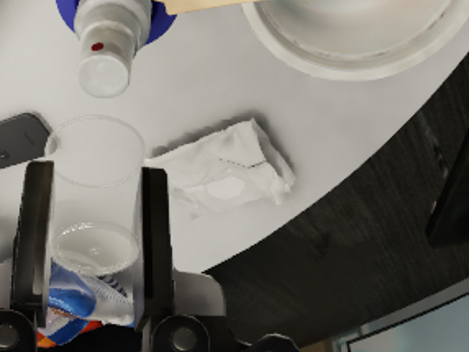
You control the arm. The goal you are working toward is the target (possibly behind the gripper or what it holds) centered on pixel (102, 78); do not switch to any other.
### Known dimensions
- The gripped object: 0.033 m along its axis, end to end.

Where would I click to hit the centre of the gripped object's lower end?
(95, 152)
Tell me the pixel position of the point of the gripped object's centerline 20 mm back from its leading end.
(95, 208)
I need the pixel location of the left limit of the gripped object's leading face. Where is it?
(45, 147)
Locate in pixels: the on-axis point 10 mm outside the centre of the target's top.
(99, 98)
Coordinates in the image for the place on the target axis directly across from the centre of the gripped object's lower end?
(89, 151)
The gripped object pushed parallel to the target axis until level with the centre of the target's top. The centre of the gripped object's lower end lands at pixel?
(107, 79)
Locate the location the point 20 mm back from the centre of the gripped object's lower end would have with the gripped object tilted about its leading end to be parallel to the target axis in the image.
(86, 209)
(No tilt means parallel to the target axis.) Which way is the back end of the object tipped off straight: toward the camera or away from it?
The back end is tipped toward the camera.
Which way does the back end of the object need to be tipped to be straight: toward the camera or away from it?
The back end needs to be tipped away from the camera.
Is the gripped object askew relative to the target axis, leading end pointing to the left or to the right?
left
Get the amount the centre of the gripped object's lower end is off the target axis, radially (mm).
2
